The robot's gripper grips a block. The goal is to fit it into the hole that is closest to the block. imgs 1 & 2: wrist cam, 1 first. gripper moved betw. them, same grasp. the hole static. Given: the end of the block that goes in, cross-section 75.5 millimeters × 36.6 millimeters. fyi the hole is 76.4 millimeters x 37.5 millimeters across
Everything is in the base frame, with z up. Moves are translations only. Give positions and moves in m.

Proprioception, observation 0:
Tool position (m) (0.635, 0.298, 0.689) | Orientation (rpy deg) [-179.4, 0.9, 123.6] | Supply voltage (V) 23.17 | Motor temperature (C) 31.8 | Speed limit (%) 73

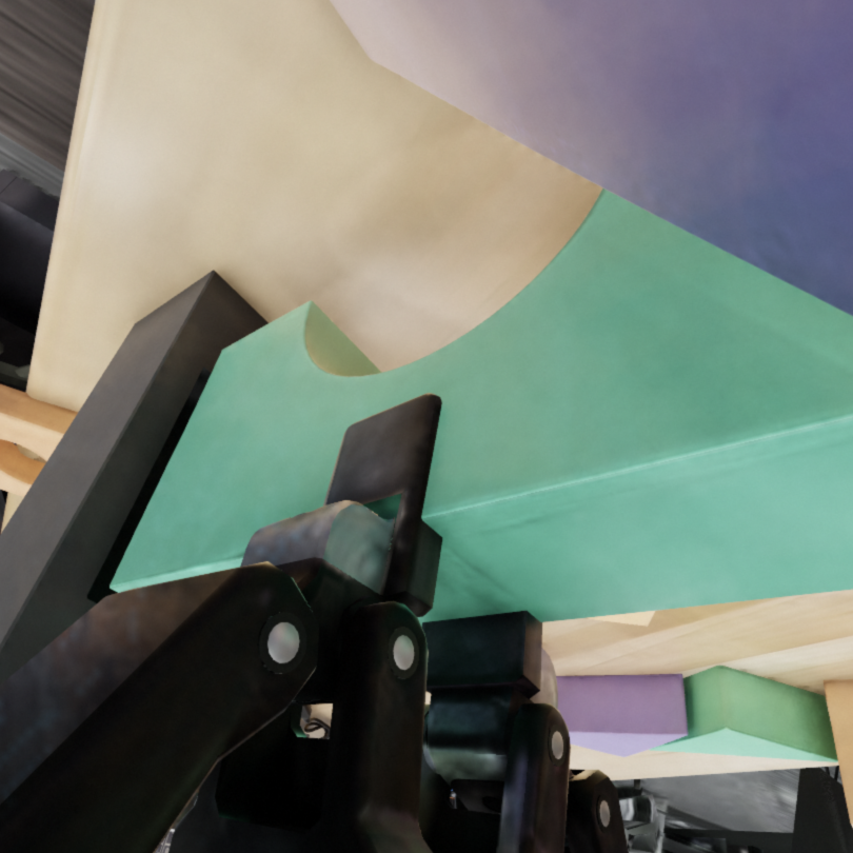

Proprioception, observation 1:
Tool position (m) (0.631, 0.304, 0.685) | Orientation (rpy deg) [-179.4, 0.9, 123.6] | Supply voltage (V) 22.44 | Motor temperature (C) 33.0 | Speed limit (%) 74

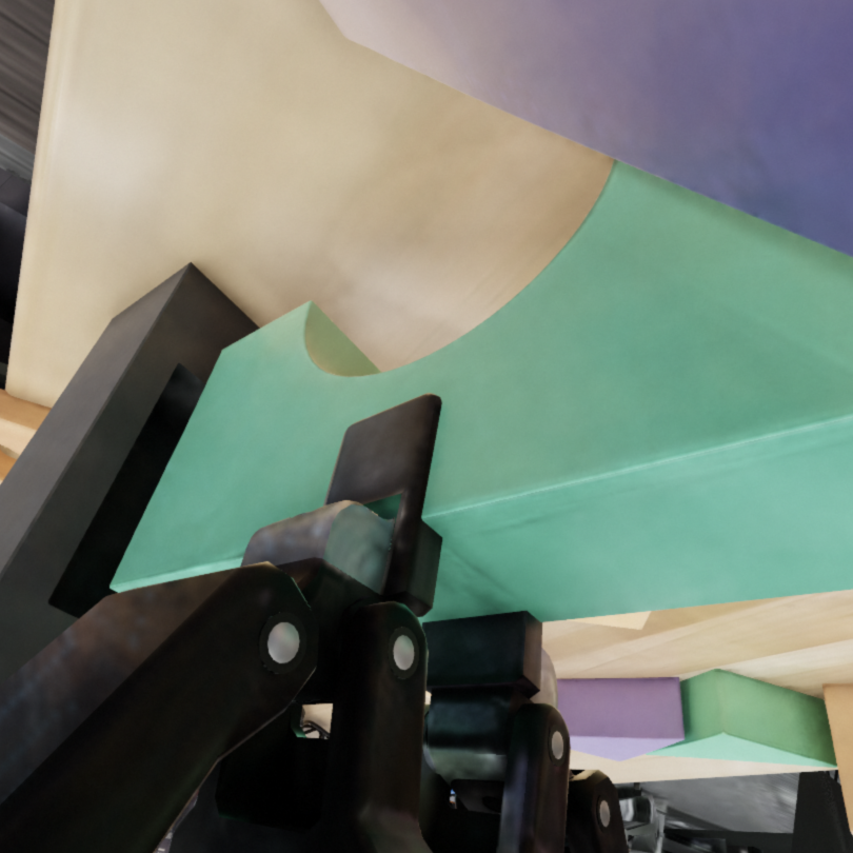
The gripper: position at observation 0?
(0.635, 0.298, 0.689)
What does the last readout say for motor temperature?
33.0 C
